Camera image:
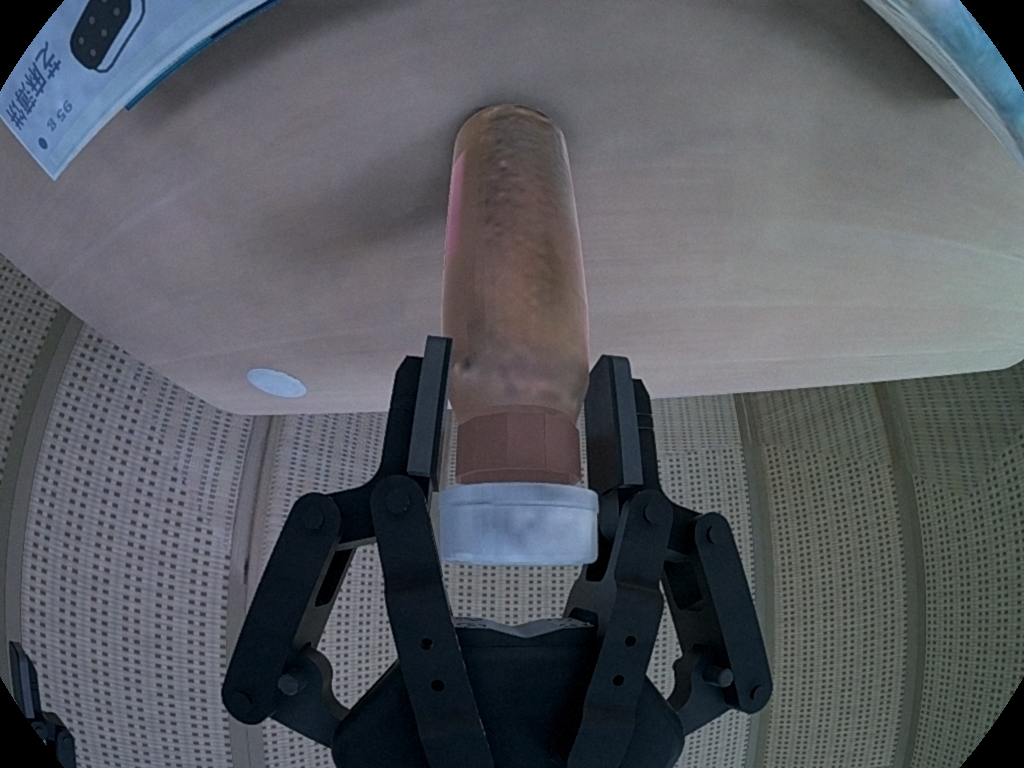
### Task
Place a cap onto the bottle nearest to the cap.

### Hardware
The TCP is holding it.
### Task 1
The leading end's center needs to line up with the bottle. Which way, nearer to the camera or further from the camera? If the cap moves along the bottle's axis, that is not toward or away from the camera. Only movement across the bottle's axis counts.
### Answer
further
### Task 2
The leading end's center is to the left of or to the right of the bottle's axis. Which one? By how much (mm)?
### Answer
0.3 mm right
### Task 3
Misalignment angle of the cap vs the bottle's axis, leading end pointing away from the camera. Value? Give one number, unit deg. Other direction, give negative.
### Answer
0
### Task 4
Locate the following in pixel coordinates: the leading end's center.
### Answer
(518, 497)
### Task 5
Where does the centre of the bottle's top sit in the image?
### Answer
(517, 482)
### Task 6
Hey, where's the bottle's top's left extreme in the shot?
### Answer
(454, 481)
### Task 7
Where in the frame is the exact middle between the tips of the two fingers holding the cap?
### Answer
(524, 377)
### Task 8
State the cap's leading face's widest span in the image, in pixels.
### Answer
159
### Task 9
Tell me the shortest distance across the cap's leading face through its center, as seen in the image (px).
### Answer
27
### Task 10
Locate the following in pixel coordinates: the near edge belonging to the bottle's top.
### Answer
(517, 468)
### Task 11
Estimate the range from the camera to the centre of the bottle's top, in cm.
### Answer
11.3 cm
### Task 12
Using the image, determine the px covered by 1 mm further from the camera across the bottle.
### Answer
0.7
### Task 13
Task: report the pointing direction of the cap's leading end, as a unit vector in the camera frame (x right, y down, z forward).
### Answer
[0.01, -0.90, 0.43]
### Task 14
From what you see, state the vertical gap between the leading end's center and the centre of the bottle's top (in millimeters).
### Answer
5.2
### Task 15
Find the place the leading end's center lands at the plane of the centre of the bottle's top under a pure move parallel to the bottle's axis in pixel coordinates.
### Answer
(518, 478)
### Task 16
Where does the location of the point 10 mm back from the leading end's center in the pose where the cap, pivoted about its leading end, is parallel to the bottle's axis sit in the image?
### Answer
(517, 536)
